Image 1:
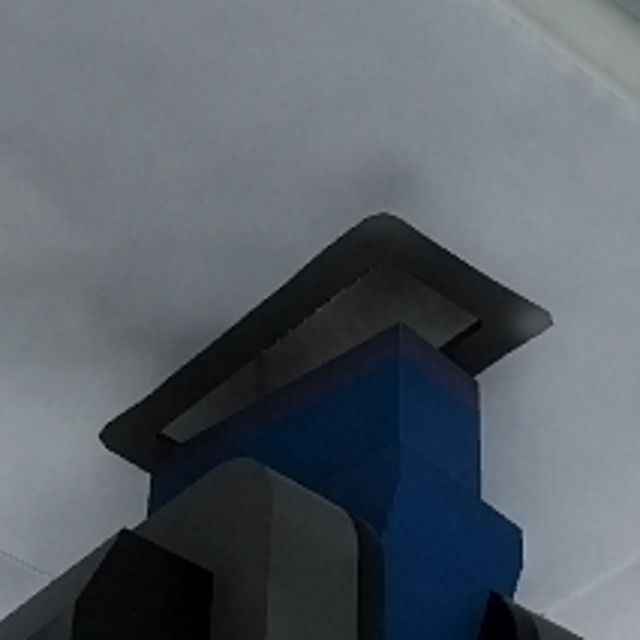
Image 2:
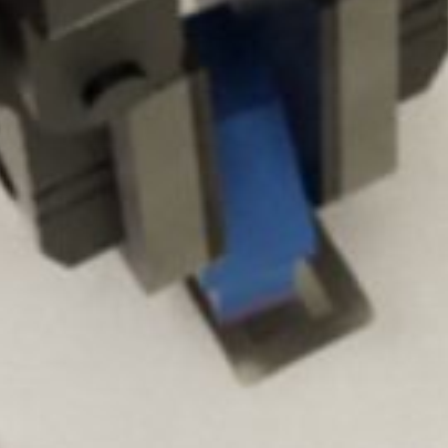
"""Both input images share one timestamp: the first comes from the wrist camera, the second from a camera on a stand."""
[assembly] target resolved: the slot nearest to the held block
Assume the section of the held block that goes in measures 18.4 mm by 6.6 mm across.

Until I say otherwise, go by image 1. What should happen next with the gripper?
Turn the held block 7° counterclockwise, as seen from its tail end. Move the held block 1.9 mm towards the camera. Then guide it straight in.
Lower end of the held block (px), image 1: (311, 422)
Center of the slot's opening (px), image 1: (313, 382)
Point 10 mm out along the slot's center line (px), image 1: (310, 528)
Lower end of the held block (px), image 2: (218, 216)
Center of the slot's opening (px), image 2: (240, 231)
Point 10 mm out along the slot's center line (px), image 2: (237, 177)
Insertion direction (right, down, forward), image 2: [-0.01, 0.46, 0.89]
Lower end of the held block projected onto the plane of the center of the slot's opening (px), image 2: (218, 222)
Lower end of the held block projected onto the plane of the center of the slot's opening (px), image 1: (312, 405)

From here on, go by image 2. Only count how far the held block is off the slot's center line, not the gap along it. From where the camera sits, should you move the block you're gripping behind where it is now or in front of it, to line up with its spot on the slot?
In front

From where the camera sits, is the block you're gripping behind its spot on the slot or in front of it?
Behind
